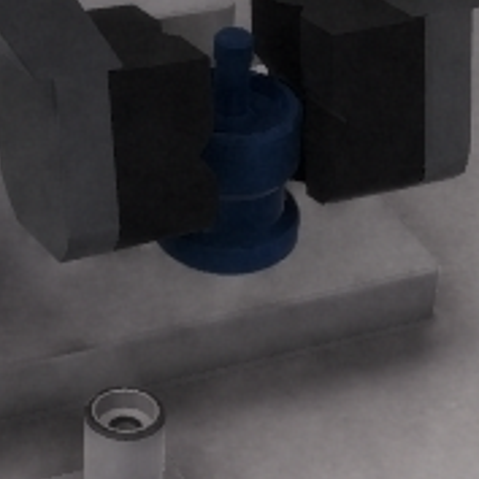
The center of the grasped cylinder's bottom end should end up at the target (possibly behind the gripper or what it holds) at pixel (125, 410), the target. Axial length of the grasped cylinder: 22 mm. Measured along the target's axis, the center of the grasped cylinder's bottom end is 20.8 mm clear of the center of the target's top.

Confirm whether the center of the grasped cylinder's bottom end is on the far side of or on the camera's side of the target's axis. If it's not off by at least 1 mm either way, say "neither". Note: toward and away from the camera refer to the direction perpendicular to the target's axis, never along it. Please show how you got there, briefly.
Lower end at (225, 233), target at (125, 410)
Gap along the axis ≈ 20.8 mm
Pushed straight on, it lands at (216, 394)
Its miss has a component of 19.4 px away from the camera
Scale that way ≈ 6.22 px/mm
Offset = 19.4 / 6.22 = 3.1 mm
Answer: Far side
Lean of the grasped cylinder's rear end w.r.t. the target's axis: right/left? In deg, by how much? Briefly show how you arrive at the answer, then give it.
Lower end at (225, 233)
20 mm back along its center line: (235, 55)
If it were straight, that would be at (235, 55)
The difference has a component of 0.0 px left
At about 10.98 px/mm, that's 0.0 / 10.98 = 0.0 mm
Its rear end leans asin(0.0 / 20) = 0° that way
Answer: 0 degrees
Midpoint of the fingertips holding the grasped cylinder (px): (241, 210)
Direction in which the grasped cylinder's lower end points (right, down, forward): [-0.13, 0.73, 0.67]
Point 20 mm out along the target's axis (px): (127, 254)
